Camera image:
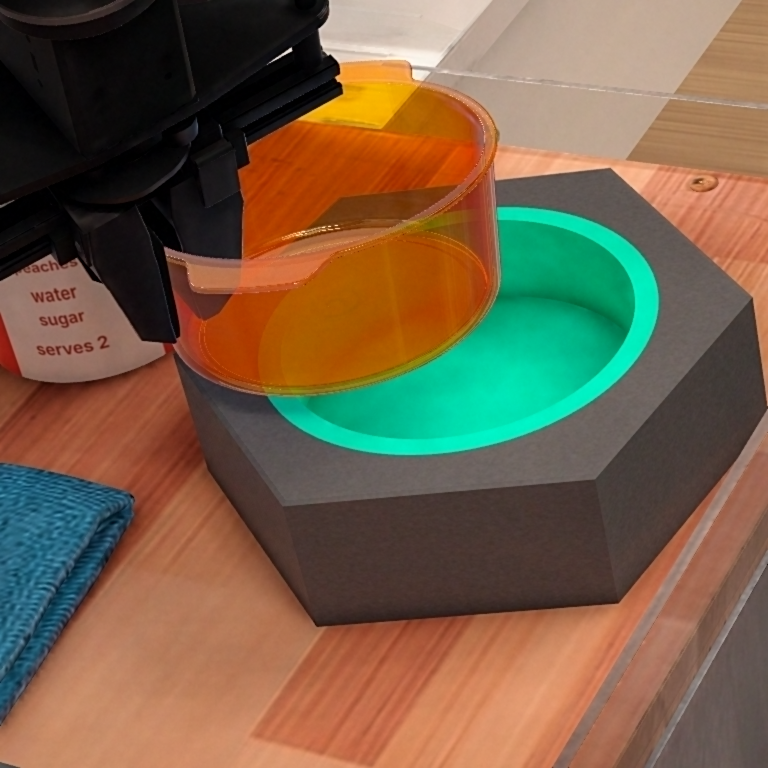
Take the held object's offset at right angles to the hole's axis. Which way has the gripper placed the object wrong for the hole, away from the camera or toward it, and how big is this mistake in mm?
Away from the camera, 10.5 mm.

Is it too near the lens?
No

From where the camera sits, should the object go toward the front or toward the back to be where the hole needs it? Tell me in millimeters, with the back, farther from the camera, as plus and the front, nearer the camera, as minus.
-10.5 mm

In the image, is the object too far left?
Yes

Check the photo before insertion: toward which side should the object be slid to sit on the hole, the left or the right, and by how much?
The right, 26.1 mm

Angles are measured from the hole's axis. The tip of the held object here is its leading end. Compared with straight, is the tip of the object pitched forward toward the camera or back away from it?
The tip is pitched forward toward the camera.
